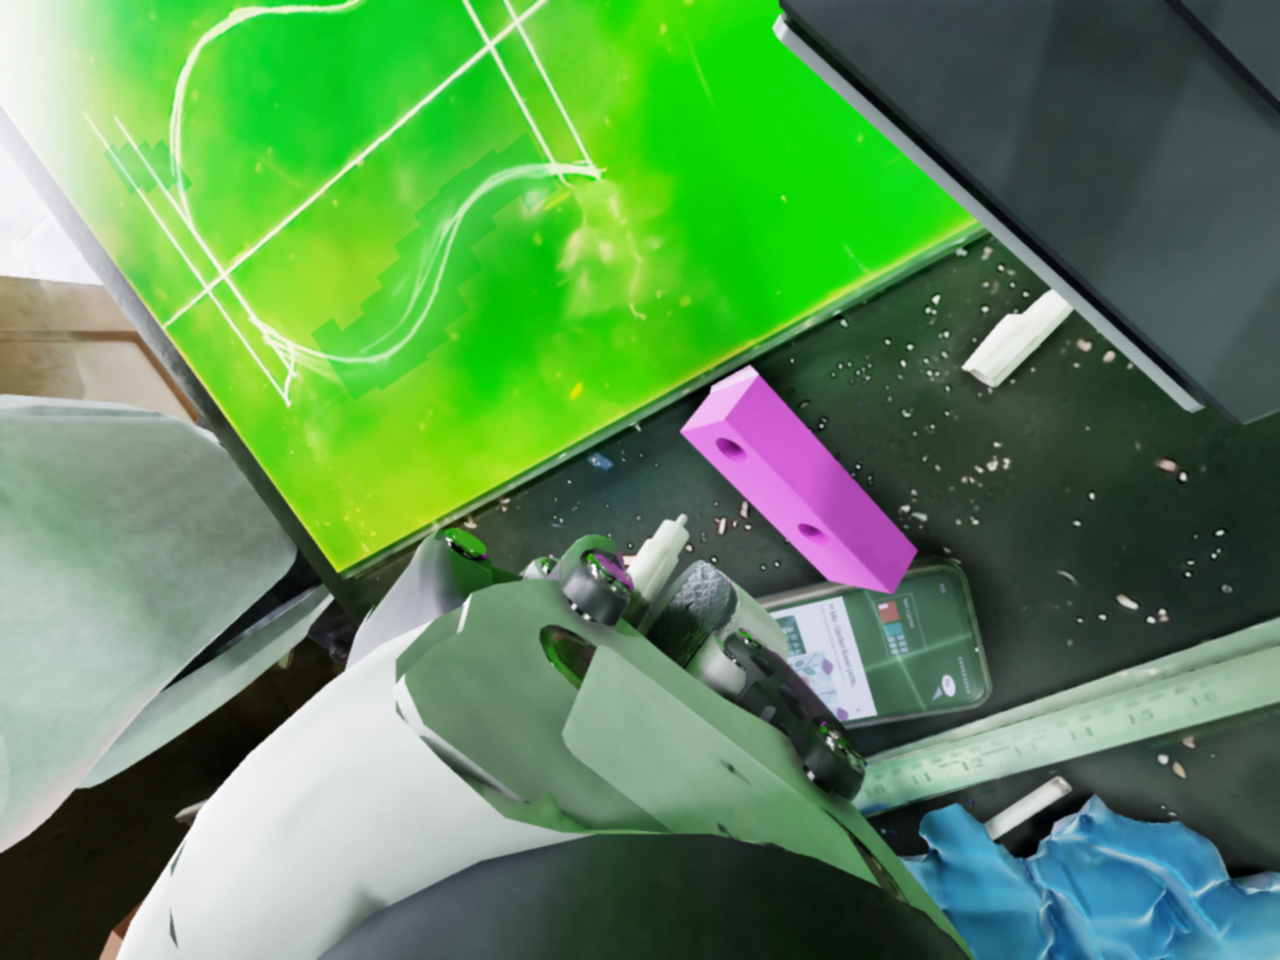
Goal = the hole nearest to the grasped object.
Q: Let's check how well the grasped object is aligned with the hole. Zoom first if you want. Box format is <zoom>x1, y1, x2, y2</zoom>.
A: <zoom>580, 380, 820, 620</zoom>
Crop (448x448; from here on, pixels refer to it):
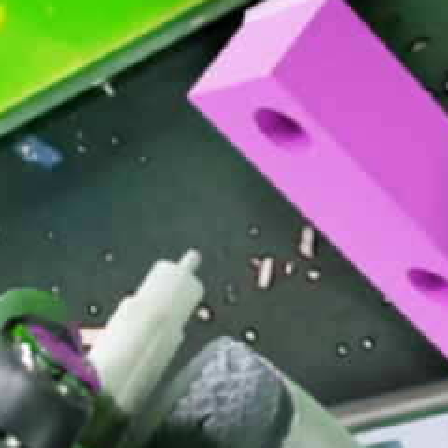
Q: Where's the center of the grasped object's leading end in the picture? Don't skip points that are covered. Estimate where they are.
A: x=196, y=252
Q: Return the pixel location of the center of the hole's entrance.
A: x=283, y=132
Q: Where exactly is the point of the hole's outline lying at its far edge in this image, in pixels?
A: x=275, y=144
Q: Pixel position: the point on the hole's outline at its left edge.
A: x=254, y=111
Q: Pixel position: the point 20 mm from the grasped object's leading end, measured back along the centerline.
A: x=138, y=342
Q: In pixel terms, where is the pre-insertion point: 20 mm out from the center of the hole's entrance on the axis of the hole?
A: x=222, y=214
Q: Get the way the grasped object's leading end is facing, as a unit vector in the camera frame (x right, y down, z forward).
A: [0.53, -0.74, 0.41]
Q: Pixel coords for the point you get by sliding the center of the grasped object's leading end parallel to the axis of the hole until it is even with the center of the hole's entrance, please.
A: x=282, y=137
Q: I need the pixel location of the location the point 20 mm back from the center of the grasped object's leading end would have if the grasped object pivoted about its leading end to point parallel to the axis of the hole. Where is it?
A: x=130, y=340
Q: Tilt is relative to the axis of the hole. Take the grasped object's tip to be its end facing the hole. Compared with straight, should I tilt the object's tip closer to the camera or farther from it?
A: Closer to the camera.
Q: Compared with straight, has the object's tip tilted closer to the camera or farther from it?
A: Farther from the camera.
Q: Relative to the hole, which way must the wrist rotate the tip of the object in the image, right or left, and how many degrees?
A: Right, 4 degrees
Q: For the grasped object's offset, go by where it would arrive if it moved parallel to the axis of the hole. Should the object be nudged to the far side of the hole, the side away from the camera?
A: No
